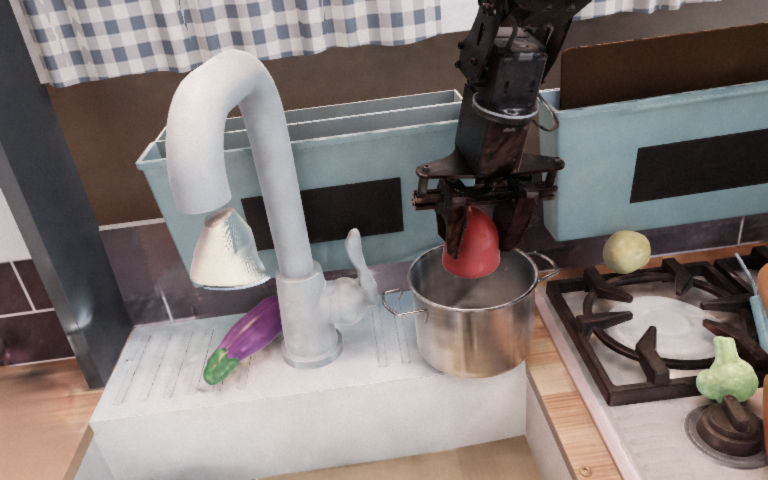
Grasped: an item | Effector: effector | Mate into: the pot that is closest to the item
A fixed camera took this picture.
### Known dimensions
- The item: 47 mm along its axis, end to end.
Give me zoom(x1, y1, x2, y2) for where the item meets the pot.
zoom(360, 160, 570, 370)
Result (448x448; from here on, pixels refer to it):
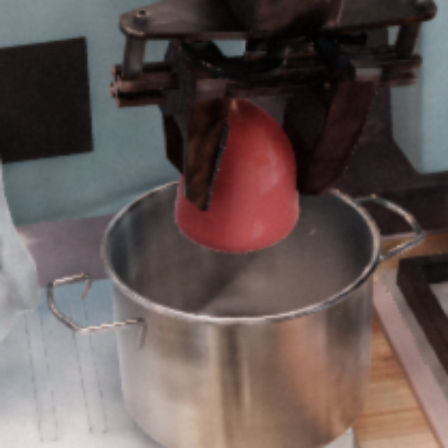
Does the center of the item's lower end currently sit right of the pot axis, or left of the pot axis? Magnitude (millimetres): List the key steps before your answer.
Lower end at (239, 225), pot at (238, 239)
Gap along the axis ≈ 2.5 mm
Pushed straight in, it lands at (239, 232)
Its miss has a component of 0.7 px right
Scale that way ≈ 2.98 px/mm
Offset = 0.7 / 2.98 = 0.2 mm
=> Right, 0.2 mm
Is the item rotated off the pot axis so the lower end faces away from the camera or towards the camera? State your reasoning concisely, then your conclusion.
If it were straight, the item would be seen about 58° from end-on
It's seen about 62° from end-on
Its rear end leans 62 - 58 = 4° away from the camera, so its lower end points towards the camera
=> Towards
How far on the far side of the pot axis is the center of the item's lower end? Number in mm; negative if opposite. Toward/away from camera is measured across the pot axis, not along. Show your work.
Lower end at (239, 225), pot at (238, 239)
Gap along the axis ≈ 2.5 mm
Pushed straight in, it lands at (239, 232)
Its miss has a component of 7.0 px away from the camera
Scale that way ≈ 1.58 px/mm
Offset = 7.0 / 1.58 = 4.4 mm
=> +4.4
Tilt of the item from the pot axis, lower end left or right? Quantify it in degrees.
Left, 1°
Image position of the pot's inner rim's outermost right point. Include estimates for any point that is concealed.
(374, 234)
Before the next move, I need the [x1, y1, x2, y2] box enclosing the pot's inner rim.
[107, 173, 374, 316]
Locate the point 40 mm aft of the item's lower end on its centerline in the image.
(237, 117)
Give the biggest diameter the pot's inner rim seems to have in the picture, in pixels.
267 px
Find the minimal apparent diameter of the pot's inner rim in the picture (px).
142 px
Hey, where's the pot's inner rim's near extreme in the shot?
(242, 316)
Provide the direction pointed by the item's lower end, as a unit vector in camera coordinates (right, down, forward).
[0.08, 0.90, 0.43]
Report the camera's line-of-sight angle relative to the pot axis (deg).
58°
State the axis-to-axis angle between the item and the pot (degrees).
4°
